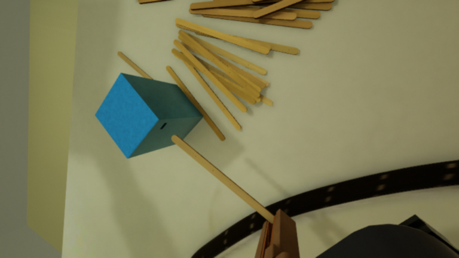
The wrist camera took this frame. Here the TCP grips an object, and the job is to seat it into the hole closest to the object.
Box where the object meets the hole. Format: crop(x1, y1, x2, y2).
crop(130, 100, 230, 200)
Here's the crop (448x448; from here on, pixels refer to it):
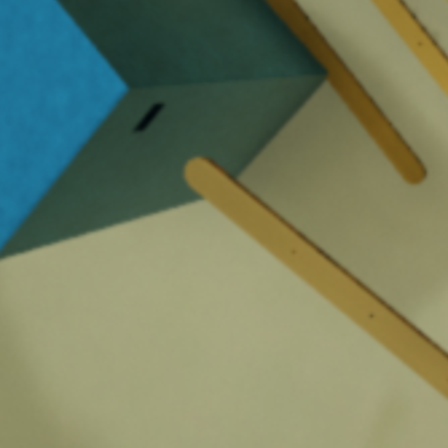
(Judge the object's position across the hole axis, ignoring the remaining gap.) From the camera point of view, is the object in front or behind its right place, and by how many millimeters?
In front, 4.2 mm
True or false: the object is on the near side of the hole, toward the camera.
True
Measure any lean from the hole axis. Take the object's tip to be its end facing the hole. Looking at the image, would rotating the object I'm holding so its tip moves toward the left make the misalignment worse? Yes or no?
Yes
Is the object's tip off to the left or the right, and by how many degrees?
The left, 10.5°
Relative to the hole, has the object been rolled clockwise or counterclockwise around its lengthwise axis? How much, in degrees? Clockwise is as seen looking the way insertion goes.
Can't tell exactly from this view: somewhere between 31.0 degrees clockwise and 5.0 degrees counterclockwise. I'd look again from closer, or from another side.
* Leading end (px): (188, 163)
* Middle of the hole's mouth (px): (148, 117)
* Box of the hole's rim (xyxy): [131, 102, 166, 132]
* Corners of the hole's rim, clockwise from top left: (154, 104), (166, 102), (143, 130), (131, 132)
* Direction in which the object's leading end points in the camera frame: [-0.78, -0.62, 0.10]
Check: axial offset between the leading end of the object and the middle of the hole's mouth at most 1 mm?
No
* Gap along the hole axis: 12.7 mm
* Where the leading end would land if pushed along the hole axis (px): (144, 109)
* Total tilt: 10.5 degrees
